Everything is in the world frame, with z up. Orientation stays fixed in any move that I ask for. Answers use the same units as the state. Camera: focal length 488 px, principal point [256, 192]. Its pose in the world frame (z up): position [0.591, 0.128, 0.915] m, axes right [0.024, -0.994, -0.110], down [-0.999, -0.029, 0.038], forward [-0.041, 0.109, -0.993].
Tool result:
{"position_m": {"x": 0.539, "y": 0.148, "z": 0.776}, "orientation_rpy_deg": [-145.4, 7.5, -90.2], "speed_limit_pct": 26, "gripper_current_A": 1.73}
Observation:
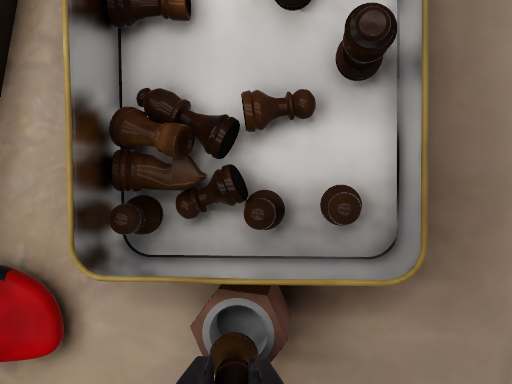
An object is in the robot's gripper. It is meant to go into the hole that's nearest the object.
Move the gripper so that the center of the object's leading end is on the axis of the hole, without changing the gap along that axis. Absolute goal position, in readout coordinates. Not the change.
{"x": 0.542, "y": 0.148, "z": 0.776}

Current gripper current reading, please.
1.73 A

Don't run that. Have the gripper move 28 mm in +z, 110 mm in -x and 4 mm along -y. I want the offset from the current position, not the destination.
{"x": -0.110, "y": -0.004, "z": 0.028}
